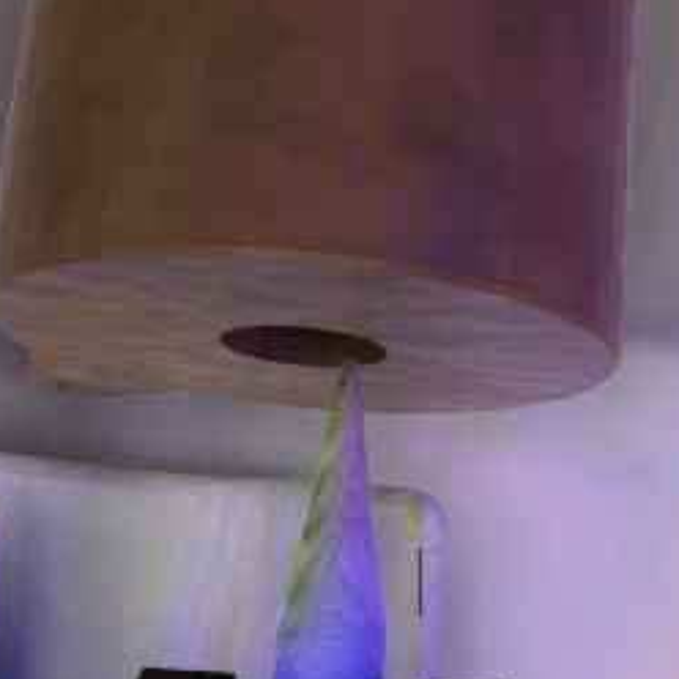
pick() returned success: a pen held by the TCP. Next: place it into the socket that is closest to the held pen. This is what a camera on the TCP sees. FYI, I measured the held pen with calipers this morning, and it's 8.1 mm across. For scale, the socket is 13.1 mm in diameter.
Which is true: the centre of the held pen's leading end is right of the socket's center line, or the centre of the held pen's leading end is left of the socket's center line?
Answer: Right
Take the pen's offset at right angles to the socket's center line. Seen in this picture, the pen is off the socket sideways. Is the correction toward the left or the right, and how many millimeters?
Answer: Toward the left, 3.7 mm
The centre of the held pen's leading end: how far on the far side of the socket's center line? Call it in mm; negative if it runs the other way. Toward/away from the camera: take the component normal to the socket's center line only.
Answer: -1.1
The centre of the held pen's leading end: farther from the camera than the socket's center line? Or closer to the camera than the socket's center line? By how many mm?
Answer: 1.1 mm closer
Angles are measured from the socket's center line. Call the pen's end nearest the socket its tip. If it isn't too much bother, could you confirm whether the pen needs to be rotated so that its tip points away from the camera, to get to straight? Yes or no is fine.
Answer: No
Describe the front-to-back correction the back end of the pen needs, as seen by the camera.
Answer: Leaning away from the camera
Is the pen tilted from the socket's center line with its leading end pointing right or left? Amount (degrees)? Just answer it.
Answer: 1° left
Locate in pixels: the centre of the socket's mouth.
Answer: (303, 347)
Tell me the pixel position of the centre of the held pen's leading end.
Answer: (350, 360)
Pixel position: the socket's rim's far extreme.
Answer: (302, 366)
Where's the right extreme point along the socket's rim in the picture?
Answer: (389, 355)
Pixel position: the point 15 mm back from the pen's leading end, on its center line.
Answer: (337, 555)
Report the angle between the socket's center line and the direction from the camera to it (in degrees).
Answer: 77
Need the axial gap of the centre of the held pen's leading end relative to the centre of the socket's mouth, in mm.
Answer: 0.9
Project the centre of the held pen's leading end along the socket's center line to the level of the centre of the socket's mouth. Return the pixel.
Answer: (351, 348)
